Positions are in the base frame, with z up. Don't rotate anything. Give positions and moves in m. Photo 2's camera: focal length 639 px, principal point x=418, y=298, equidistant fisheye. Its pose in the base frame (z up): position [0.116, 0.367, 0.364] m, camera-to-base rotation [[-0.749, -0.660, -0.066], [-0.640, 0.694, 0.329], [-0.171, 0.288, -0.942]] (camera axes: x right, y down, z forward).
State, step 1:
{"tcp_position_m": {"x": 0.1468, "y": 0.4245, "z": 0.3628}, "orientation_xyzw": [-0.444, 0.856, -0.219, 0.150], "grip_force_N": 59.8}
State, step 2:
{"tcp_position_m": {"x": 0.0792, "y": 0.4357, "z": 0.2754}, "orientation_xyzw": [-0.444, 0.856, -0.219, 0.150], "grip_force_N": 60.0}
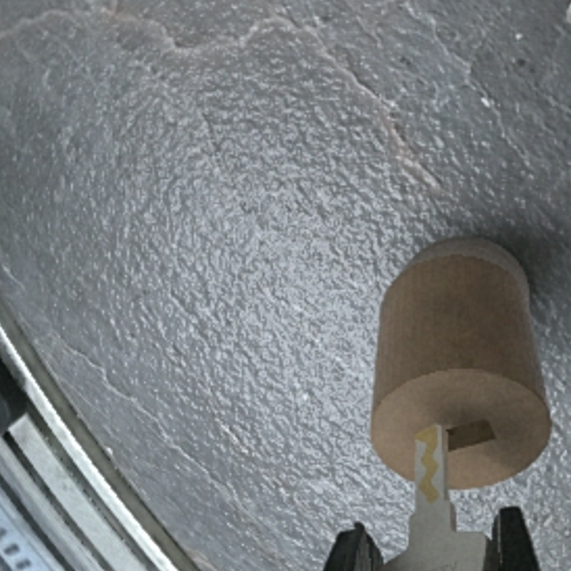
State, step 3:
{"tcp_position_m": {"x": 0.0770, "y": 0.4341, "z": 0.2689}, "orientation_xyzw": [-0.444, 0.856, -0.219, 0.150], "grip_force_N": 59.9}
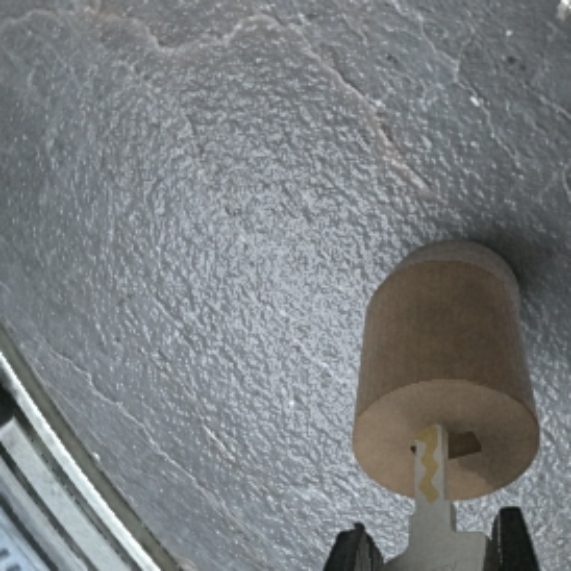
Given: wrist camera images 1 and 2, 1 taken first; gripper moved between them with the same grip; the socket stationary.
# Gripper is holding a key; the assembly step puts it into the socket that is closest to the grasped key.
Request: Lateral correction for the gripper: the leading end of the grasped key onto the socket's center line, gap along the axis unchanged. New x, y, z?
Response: {"x": 0.0702, "y": 0.4370, "z": 0.2660}
